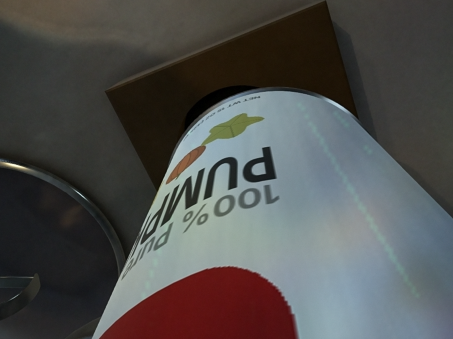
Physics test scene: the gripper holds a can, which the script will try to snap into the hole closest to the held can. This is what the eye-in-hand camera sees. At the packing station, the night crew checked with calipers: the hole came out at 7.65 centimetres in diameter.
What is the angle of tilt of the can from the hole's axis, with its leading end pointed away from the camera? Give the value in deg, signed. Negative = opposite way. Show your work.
If it were straight, the can would be seen about 28° from end-on
It's seen about 28° from end-on
Its back end leans 28 - 28 = 0°
=> 0

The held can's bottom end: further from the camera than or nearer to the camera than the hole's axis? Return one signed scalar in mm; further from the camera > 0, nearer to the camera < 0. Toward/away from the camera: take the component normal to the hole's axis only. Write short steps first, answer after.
Leading end at [273, 192], hole at [241, 150]
Gap along the axis ≈ 86.8 mm
Pushed straight in, it lands at [258, 123]
Its miss has a component of 24.8 px nearer to the camera
Scale that way ≈ 1.63 px/mm
Offset = 24.8 / 1.63 = 15.2 mm
=> -15.2
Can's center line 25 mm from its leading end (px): [279, 233]
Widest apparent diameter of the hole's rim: 130 px
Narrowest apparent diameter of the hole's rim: 121 px
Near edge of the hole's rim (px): [233, 85]
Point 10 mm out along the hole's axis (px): [241, 156]
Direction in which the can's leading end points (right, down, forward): [0.02, -0.38, 0.92]
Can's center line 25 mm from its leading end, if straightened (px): [281, 232]
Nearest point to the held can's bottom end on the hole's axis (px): [244, 232]
